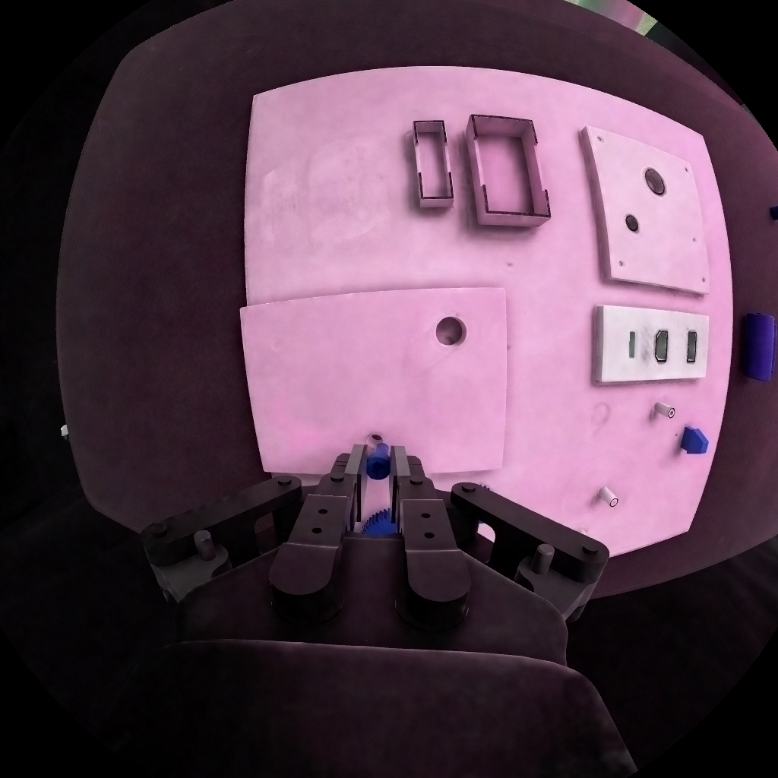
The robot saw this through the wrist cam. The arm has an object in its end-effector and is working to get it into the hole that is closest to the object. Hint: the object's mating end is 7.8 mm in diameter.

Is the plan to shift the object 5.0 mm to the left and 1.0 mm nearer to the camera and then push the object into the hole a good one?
No. Tilt the object's back end 3.4 deg further from the camera, pivoting on its leading end. Then make that move, and push it straight in.

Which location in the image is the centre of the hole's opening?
x=375, y=441

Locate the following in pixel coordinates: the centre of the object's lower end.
x=382, y=449

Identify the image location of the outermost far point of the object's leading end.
x=380, y=455

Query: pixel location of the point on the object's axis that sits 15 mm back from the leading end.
x=379, y=459

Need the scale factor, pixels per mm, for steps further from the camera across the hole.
1.6

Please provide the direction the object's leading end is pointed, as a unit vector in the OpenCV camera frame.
[0.07, -0.17, 0.98]

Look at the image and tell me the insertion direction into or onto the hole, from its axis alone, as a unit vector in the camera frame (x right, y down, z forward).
[0.08, -0.22, 0.97]

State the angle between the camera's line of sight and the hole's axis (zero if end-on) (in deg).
23.6 deg

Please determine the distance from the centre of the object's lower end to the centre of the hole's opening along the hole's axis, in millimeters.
5.3 mm

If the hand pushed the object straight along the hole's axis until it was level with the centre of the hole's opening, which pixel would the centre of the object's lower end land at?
x=383, y=445

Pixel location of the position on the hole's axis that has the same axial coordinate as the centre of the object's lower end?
x=374, y=445
